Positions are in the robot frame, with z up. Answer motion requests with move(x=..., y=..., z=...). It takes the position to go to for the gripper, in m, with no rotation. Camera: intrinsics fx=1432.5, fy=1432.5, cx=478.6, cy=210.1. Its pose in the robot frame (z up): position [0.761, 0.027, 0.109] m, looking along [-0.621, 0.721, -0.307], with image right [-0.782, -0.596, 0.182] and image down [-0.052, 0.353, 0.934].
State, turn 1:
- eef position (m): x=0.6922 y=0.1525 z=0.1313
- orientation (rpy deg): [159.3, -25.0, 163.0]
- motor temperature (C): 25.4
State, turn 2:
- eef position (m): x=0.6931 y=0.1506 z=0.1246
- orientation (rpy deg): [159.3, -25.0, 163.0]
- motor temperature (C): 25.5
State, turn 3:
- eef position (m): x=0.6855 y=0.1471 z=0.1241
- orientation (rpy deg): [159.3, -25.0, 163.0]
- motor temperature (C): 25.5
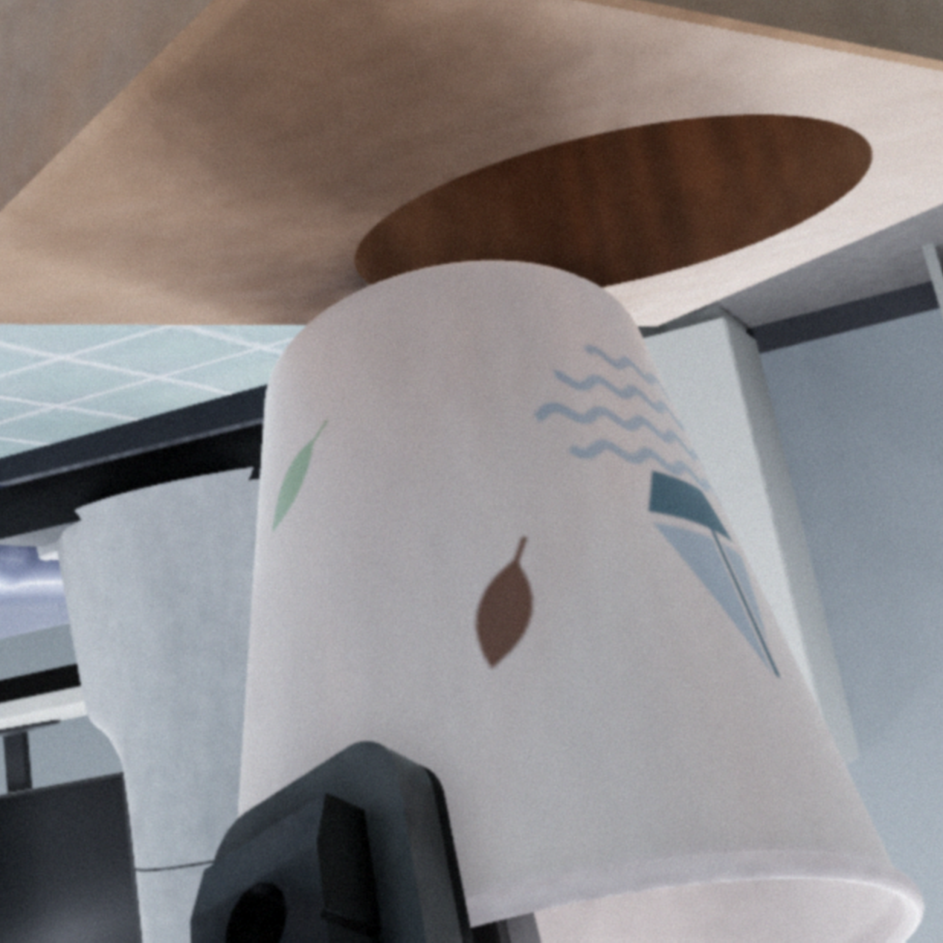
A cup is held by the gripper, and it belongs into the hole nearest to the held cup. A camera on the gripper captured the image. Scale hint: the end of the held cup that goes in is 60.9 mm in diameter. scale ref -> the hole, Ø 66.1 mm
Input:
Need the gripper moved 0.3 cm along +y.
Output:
move(x=0.6855, y=0.1501, z=0.1241)
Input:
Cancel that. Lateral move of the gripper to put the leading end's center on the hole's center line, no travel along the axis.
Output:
move(x=0.6792, y=0.1178, z=0.1241)
